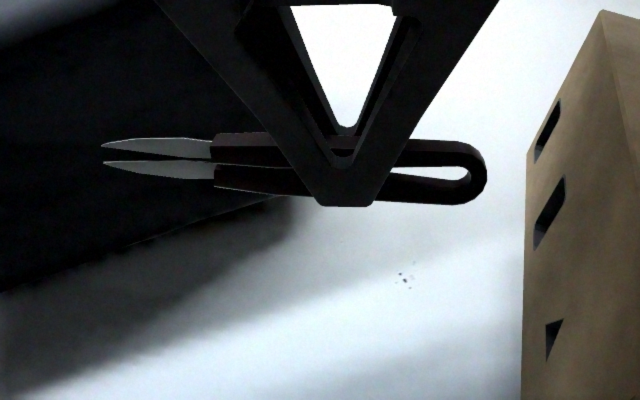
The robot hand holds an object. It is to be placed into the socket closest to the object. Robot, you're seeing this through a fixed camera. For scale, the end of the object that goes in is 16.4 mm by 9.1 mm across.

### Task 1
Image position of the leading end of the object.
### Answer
[486, 175]
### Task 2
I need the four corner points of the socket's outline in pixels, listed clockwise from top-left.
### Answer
[563, 173], [565, 200], [534, 251], [534, 224]
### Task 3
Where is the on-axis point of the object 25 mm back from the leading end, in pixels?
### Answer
[391, 170]
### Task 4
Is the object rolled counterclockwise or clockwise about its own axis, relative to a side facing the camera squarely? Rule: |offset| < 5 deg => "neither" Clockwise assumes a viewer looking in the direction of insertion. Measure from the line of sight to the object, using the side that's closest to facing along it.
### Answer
clockwise
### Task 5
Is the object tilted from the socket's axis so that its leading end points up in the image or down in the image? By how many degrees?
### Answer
14 deg up
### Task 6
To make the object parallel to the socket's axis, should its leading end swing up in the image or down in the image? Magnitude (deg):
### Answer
14 deg down
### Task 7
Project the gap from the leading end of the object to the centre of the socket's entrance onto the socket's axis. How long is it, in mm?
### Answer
18.6 mm
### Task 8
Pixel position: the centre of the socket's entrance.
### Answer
[548, 213]
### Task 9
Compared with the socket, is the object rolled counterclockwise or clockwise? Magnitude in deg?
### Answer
7 deg counterclockwise
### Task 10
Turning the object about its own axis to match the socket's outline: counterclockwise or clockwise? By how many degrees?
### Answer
7 deg clockwise
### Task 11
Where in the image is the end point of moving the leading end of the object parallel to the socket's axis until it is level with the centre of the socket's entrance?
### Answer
[555, 196]
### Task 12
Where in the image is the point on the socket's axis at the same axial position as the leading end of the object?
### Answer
[480, 191]
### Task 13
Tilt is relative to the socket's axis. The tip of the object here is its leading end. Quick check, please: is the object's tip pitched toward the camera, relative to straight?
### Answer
No
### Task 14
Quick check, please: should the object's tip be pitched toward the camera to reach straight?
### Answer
Yes
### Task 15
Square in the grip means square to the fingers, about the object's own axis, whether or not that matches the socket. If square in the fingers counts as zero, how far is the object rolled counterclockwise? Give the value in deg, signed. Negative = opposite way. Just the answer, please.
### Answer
6
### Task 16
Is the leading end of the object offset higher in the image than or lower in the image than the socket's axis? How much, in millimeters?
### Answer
4.6 mm higher
